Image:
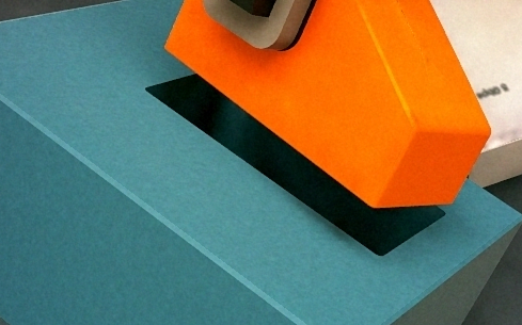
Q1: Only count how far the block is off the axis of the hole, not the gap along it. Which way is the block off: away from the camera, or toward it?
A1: toward
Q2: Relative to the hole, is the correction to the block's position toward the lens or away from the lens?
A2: Away from the lens
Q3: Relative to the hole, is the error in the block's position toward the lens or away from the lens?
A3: Toward the lens
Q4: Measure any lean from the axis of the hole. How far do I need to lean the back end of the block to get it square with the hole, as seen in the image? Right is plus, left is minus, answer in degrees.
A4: -2°
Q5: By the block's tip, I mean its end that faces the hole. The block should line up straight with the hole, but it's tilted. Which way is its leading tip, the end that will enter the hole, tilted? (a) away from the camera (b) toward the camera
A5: b
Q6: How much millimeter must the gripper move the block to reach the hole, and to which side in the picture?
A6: 0.7 mm to the right
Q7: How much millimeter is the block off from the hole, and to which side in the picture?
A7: 0.7 mm to the left
